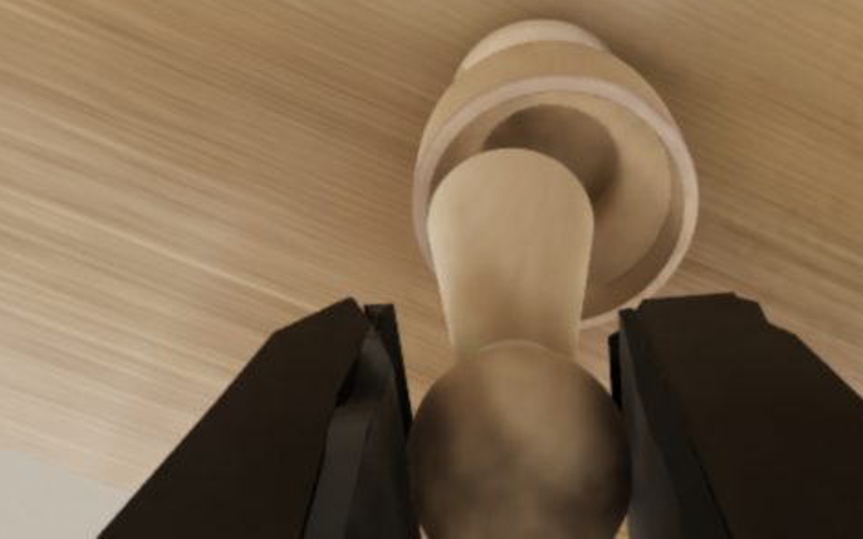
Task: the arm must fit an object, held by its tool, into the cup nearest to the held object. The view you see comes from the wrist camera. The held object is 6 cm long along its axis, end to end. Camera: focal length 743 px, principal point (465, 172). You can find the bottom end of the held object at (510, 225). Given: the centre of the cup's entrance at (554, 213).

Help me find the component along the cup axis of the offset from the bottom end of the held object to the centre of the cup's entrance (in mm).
10.7
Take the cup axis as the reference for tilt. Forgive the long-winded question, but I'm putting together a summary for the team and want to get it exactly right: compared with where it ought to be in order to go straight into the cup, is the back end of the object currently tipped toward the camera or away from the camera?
Toward
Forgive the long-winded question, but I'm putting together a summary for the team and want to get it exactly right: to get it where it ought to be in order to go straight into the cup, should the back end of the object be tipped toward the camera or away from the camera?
Away
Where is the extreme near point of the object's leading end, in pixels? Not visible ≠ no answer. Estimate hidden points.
(501, 147)
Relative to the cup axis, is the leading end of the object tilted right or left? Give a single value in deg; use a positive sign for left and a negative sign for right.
0
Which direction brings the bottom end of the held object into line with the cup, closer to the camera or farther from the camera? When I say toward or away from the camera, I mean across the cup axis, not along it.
farther
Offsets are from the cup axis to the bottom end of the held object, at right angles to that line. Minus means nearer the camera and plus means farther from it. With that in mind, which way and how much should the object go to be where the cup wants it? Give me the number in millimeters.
+4.0 mm
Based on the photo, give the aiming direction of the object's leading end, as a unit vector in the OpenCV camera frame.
[0.04, -0.36, 0.93]
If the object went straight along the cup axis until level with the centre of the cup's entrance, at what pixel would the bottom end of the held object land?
(508, 196)
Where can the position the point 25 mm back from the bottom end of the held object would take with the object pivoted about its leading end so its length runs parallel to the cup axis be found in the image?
(513, 319)
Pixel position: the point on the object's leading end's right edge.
(593, 217)
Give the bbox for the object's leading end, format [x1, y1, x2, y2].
[427, 147, 592, 297]
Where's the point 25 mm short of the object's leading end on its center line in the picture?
(513, 313)
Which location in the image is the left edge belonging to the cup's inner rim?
(427, 226)
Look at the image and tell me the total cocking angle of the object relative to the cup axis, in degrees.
2
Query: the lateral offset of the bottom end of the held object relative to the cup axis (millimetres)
8.2
